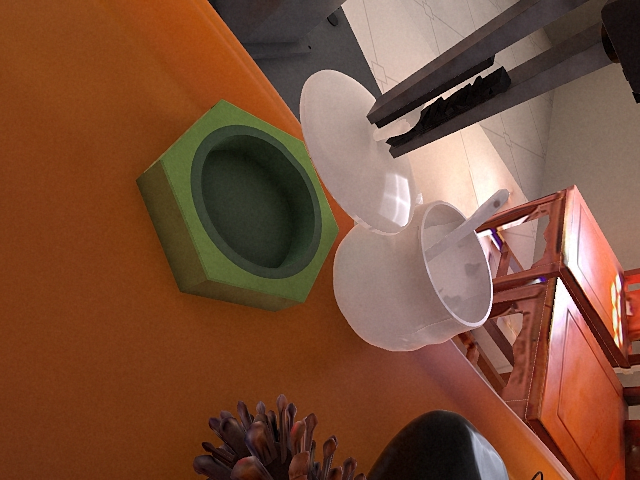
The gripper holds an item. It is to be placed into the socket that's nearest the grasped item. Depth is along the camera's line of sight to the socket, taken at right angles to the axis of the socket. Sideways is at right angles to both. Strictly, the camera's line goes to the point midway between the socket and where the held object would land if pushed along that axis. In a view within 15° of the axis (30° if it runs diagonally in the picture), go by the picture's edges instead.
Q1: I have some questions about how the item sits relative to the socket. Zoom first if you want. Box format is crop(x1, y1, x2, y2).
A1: crop(130, 50, 490, 410)
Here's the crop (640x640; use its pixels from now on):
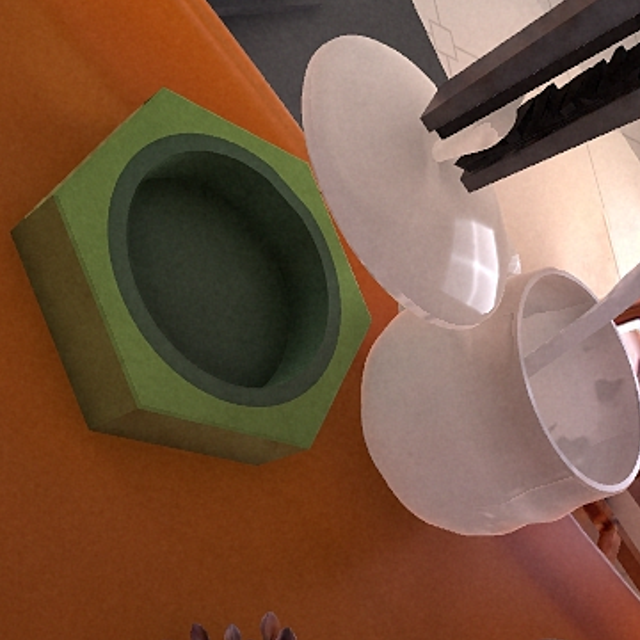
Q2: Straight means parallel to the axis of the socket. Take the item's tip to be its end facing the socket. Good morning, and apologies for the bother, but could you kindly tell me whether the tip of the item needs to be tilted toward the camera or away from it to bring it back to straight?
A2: Away
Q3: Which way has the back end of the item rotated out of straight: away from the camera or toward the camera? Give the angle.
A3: Away from the camera, 5°
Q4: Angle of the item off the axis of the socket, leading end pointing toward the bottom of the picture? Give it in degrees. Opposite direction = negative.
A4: 0
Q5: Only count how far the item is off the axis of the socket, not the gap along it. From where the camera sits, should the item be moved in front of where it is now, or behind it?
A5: behind
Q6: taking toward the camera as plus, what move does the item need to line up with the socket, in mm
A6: -7.9 mm
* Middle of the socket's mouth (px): [237, 266]
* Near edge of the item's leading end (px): [335, 226]
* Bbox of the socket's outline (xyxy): [126, 151, 328, 387]
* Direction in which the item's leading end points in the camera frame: [-0.74, 0.33, 0.59]
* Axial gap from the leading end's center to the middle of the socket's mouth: 72.4 mm
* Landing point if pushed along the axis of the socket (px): [226, 285]
